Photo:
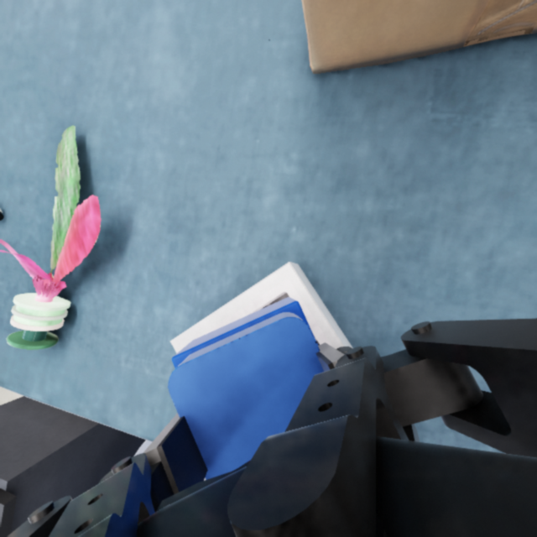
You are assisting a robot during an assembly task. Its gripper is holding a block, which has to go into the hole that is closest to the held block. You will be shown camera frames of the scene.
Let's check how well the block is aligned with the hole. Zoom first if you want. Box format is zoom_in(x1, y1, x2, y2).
zoom_in(140, 200, 430, 490)
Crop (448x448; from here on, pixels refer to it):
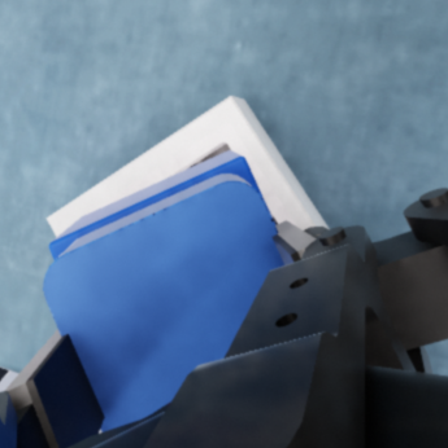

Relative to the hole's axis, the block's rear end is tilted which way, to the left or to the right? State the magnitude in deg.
right, 15 degrees

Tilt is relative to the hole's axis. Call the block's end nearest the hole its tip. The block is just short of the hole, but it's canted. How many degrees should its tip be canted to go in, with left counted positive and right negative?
-15°

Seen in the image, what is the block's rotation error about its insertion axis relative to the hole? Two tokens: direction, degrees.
clockwise 9

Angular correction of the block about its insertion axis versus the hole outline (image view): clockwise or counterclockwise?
counterclockwise

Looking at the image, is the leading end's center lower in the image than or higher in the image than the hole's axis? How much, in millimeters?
0 mm

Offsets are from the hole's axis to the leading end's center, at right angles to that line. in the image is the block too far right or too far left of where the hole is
too far left

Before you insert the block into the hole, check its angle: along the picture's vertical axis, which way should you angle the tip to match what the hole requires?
Up

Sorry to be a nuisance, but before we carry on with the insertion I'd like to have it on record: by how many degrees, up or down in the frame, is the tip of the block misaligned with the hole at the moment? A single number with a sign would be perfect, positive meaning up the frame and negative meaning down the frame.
-2°

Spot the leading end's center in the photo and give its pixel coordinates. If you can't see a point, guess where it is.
[189, 260]

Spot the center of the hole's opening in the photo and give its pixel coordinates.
[202, 250]

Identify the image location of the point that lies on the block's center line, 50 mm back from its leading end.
[190, 316]

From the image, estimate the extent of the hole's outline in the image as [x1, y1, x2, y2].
[101, 140, 316, 358]

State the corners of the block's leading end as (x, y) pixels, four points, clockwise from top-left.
[78, 217], [231, 148], [301, 302], [146, 375]

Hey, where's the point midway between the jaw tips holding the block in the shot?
[190, 310]

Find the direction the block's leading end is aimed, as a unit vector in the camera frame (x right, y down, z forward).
[-0.02, 0.06, 1.00]

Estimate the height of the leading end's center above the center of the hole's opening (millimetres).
14 mm

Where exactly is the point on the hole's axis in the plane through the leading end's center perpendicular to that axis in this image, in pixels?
[193, 261]

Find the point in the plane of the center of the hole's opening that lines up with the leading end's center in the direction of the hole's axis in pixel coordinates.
[198, 248]
